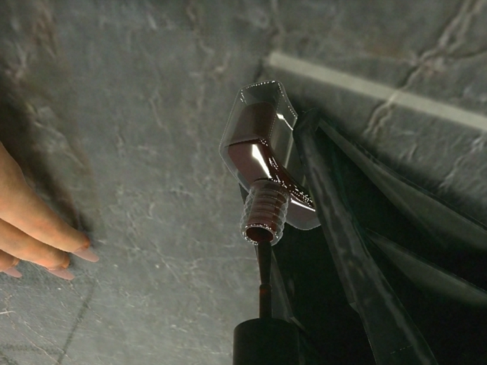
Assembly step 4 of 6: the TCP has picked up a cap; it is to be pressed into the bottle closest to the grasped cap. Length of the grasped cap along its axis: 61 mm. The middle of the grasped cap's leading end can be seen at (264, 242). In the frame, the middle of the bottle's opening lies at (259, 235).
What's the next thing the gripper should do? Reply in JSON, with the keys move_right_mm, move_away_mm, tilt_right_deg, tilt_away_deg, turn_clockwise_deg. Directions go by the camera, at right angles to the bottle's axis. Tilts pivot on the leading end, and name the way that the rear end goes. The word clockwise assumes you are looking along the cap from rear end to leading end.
{"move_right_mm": -1.8, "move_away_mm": 0.6, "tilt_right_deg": -12, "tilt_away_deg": 3, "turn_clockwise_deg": 0}
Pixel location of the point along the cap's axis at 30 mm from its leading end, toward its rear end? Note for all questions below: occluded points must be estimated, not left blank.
(265, 353)
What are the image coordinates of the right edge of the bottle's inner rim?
(272, 238)
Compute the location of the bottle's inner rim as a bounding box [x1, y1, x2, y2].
[246, 227, 272, 242]
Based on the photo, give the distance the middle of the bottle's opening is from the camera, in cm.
14.3 cm
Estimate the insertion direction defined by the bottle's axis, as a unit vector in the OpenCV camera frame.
[0.24, -0.76, 0.60]
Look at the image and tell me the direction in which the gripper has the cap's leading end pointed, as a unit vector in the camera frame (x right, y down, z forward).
[0.02, -0.76, 0.65]
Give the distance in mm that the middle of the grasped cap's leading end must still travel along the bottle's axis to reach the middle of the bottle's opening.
2.2 mm
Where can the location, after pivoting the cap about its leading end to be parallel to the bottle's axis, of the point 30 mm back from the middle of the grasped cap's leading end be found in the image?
(236, 351)
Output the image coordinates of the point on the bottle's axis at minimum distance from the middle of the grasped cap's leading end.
(257, 241)
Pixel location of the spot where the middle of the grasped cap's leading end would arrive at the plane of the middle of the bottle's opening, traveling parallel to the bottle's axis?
(266, 235)
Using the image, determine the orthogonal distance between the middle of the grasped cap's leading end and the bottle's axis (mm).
1.9 mm
